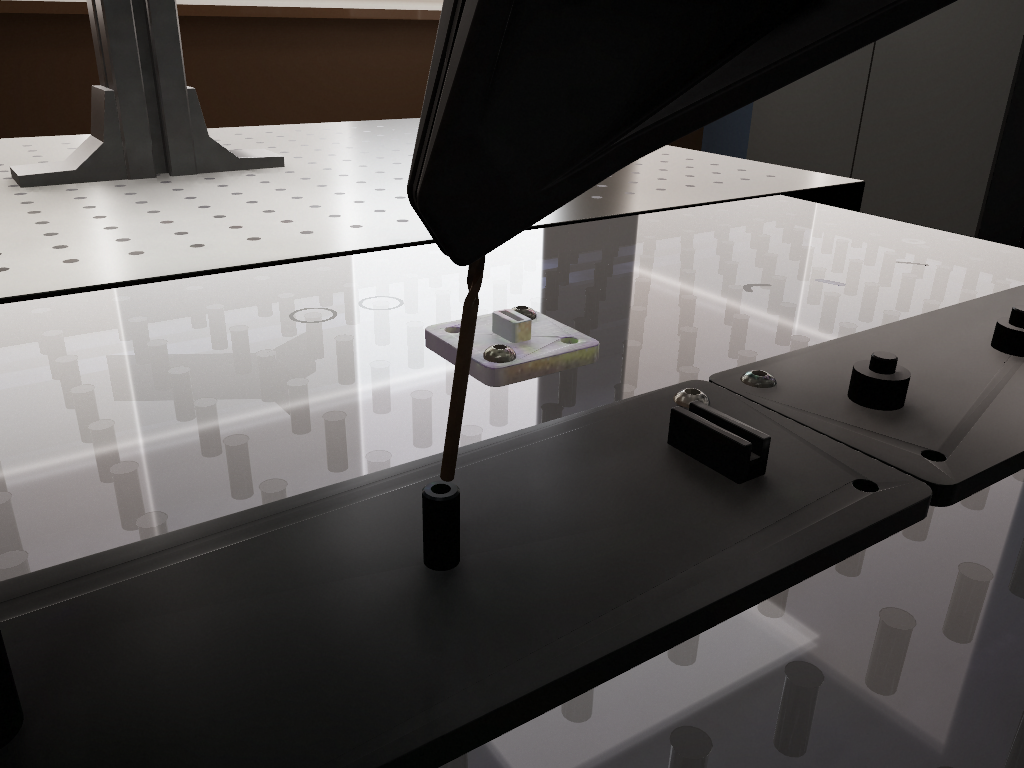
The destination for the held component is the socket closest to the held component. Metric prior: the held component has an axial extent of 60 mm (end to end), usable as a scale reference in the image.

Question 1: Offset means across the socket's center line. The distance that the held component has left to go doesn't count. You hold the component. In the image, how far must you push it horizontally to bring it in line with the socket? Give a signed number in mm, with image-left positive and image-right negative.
+1 mm
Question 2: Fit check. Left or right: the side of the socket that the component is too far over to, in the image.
Right
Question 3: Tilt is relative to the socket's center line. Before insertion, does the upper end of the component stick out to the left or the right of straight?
right
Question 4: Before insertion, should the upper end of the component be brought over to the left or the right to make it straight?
left
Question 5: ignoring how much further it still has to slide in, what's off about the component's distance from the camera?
it's too close
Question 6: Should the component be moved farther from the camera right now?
Yes
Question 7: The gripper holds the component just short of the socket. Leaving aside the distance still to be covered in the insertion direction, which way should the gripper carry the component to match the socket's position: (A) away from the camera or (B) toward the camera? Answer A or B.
A
